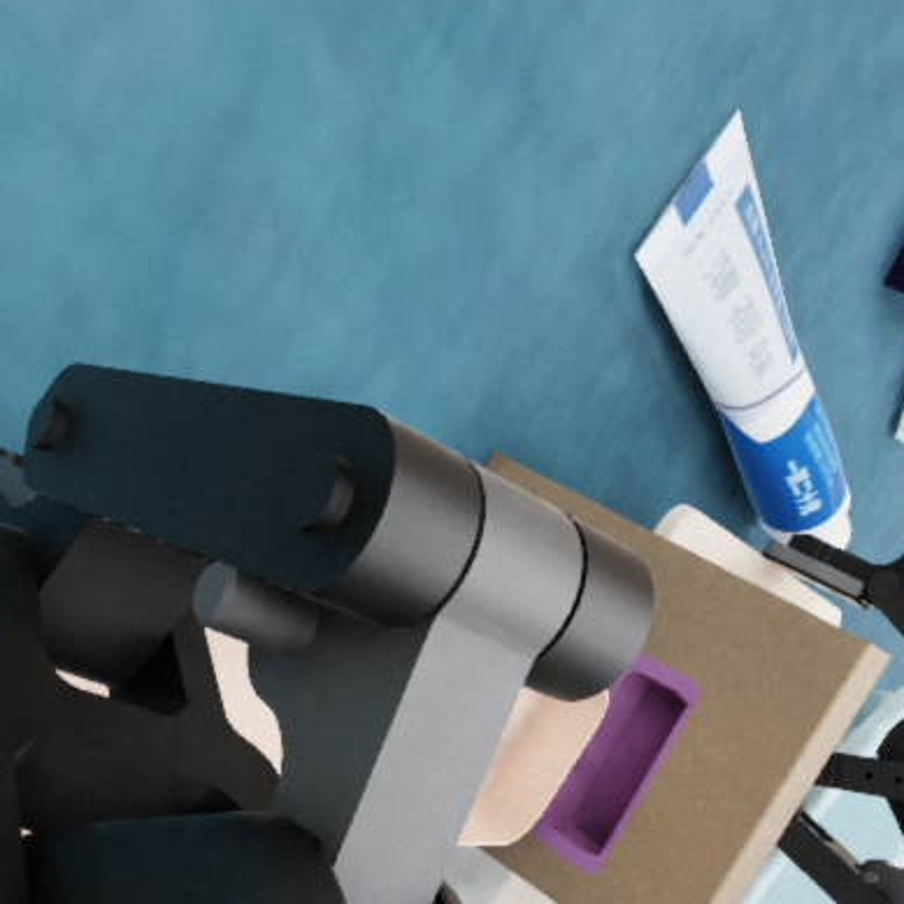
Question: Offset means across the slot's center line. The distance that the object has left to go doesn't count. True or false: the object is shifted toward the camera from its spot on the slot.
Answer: False
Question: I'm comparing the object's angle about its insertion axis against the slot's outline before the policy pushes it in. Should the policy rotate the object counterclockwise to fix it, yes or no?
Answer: Yes.
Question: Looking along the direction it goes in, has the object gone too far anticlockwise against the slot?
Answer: No
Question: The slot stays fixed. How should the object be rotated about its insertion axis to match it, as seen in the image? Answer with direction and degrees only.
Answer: counterclockwise 4 degrees
